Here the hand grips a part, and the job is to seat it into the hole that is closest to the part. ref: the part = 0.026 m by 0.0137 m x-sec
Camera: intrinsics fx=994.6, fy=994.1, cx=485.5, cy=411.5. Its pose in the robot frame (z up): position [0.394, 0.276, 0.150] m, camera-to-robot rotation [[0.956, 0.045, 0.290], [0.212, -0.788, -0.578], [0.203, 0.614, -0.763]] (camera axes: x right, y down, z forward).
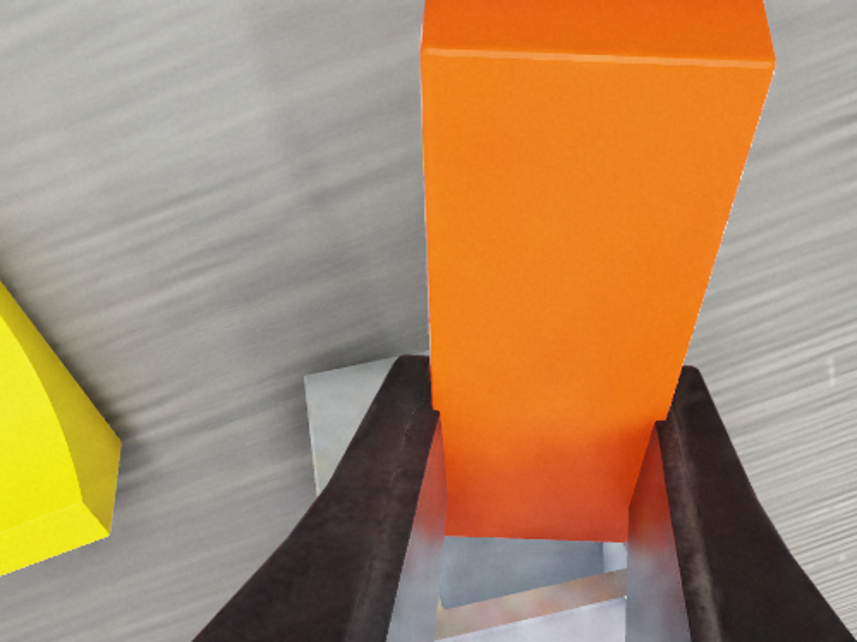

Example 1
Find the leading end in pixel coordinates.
(532, 496)
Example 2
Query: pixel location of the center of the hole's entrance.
(526, 549)
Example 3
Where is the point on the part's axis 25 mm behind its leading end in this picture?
(545, 392)
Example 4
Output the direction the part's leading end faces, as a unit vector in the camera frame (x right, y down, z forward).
[-0.02, 0.56, 0.83]
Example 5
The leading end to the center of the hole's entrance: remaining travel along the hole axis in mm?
10 mm
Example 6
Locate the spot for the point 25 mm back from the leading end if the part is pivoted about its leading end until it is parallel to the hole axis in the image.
(518, 352)
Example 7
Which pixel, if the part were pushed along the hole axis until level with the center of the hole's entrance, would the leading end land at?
(536, 543)
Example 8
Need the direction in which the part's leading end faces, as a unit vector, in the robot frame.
[0.24, -0.93, -0.29]
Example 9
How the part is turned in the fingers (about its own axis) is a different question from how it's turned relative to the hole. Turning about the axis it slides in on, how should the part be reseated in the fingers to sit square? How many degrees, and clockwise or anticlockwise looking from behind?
2.6 degrees clockwise
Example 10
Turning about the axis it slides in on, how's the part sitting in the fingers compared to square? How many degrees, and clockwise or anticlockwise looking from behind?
2.6 degrees anticlockwise
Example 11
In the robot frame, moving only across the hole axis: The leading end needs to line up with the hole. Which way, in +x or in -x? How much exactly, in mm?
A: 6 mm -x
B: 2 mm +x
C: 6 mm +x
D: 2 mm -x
D
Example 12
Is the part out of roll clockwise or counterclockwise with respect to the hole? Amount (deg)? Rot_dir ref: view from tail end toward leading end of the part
14.1 deg clockwise
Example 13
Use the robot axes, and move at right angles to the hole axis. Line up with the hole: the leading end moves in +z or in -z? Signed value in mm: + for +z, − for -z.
1
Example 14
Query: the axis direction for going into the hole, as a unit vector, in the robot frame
[0.31, -0.95, 0.00]
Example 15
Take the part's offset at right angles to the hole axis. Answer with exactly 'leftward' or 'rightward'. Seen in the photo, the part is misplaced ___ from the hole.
rightward
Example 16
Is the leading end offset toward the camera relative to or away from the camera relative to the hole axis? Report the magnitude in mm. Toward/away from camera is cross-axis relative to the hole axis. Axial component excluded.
1 mm away
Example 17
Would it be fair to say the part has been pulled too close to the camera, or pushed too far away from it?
pushed
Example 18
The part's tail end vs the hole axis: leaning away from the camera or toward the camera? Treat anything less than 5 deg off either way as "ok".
Toward
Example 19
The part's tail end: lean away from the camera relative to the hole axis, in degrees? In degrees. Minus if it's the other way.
-16.0
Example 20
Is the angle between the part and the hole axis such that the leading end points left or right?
Left
